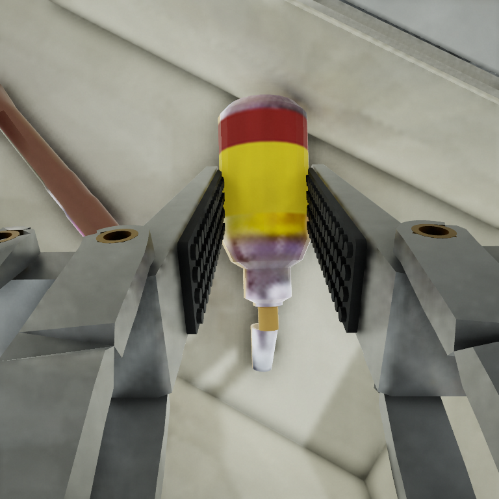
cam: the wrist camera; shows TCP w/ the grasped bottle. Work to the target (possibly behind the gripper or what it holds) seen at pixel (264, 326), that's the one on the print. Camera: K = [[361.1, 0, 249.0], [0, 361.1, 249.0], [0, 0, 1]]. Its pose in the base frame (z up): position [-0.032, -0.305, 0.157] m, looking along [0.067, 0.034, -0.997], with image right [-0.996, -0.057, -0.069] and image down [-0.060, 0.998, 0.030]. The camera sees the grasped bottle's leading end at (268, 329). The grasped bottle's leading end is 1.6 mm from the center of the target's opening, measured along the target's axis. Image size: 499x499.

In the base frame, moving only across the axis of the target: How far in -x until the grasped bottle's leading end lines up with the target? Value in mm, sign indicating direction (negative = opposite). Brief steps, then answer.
Move right ≈ -1.7 mm, along [-1.00, 0.00, -0.01]
Move away from the camera ≈ 8.4 mm, along [0.01, -0.03, -1.00]
x: -1.7 × -1.0 + 8.4 × 0.01 = 1.8 mm
Final answer: -1.8
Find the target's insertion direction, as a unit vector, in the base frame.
[0.00, 1.00, -0.03]
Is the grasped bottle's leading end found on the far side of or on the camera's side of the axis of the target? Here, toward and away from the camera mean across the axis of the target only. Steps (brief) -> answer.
Leading end at (268, 329), target at (264, 326)
Gap along the axis ≈ 1.6 mm
Pushed straight in, it lands at (268, 333)
Its miss has a component of 6.4 px towards the camera
Scale that way ≈ 0.76 px/mm
Offset = 6.4 / 0.76 = 8.4 mm
Final answer: camera's side
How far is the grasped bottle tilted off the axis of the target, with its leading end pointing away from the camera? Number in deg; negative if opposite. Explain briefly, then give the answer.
If it were straight, the grasped bottle would be seen about 74° from end-on
It's seen about 79° from end-on
Its tail end leans 79 - 74 = 5° away from the camera, so its leading end points towards the camera
Final answer: -5
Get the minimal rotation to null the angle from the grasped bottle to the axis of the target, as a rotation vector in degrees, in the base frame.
[-5, 0, -5]
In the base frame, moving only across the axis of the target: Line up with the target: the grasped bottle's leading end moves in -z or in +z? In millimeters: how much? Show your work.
Move right ≈ -1.7 mm, along [-1.00, 0.00, -0.01]
Move away from the camera ≈ 8.4 mm, along [0.01, -0.03, -1.00]
z: -1.7 × -0.01 + 8.4 × -1.0 = -8.4 mm
Final answer: -z, 8.4 mm
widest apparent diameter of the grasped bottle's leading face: 20 px
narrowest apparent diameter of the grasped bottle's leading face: 4 px
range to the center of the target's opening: 14.4 cm
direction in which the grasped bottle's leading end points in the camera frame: [0.03, 1.00, -0.02]
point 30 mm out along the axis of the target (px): (268, 249)
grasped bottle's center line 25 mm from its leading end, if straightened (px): (272, 261)
